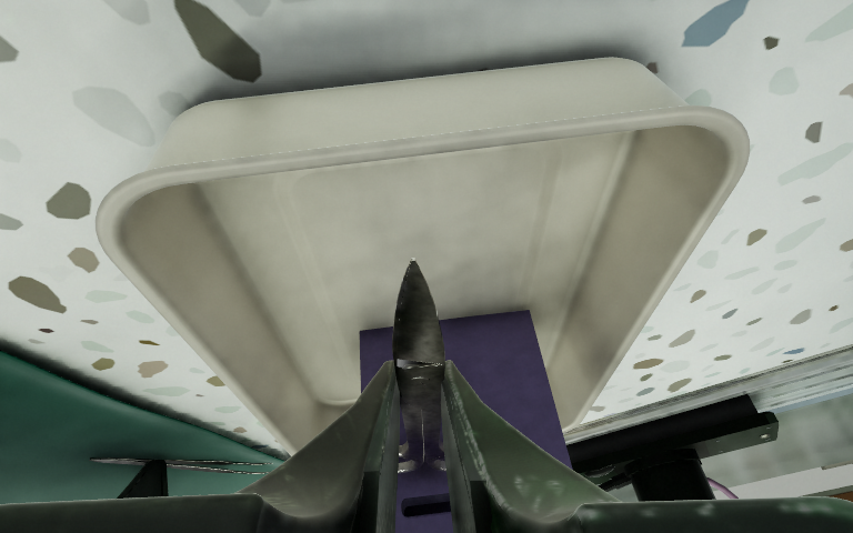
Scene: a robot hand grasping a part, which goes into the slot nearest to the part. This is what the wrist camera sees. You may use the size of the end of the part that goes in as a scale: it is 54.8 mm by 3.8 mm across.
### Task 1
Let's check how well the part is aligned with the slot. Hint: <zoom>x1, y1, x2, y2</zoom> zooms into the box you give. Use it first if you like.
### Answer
<zoom>270, 150, 650, 530</zoom>
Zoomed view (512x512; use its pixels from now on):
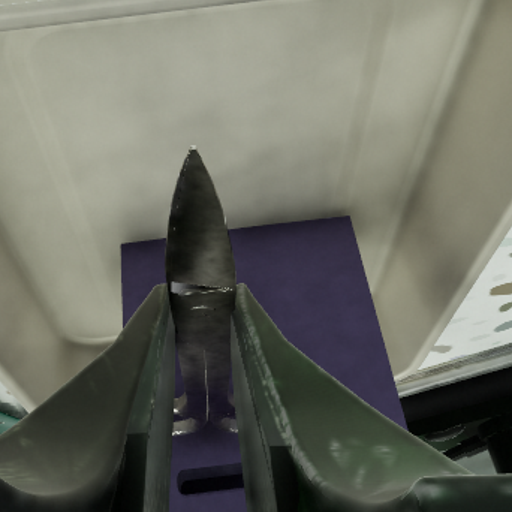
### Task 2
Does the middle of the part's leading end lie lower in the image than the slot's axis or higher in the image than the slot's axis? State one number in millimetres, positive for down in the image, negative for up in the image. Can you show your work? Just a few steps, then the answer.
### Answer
Leading end at (209, 430), slot at (275, 471)
Gap along the axis ≈ 2.5 mm
Pushed straight in, it lands at (209, 432)
Its miss has a component of 38.7 px up in the image
Scale that way ≈ 3.6 px/mm
Offset = 38.7 / 3.6 = 10.8 mm
So: -10.8
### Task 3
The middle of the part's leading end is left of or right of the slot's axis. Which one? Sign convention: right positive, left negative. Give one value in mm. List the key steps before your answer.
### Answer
Leading end at (209, 430), slot at (275, 471)
Gap along the axis ≈ 2.5 mm
Pushed straight in, it lands at (209, 432)
Its miss has a component of 64.8 px left
Scale that way ≈ 3.36 px/mm
Offset = 64.8 / 3.36 = 19.3 mm
So: -19.3
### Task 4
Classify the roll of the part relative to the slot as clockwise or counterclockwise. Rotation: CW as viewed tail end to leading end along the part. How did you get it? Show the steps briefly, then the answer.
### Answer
Across its leading end, its midline runs from (143, 431) to (275, 429)
Matched to the slot, that would run from (143, 438) to (274, 423)
So it's rolled about 5° clockwise
So: clockwise
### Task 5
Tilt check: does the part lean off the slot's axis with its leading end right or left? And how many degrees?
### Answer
1° left
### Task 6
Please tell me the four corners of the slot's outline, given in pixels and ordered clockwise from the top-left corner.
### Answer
(176, 470), (369, 446), (375, 471), (177, 495)
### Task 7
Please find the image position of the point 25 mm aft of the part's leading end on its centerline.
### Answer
(207, 406)
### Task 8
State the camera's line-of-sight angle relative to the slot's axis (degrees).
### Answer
11
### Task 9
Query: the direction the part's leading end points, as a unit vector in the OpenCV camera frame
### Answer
[0.01, 0.60, 0.80]
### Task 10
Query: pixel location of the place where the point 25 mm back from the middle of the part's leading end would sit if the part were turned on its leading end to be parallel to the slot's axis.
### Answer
(205, 406)
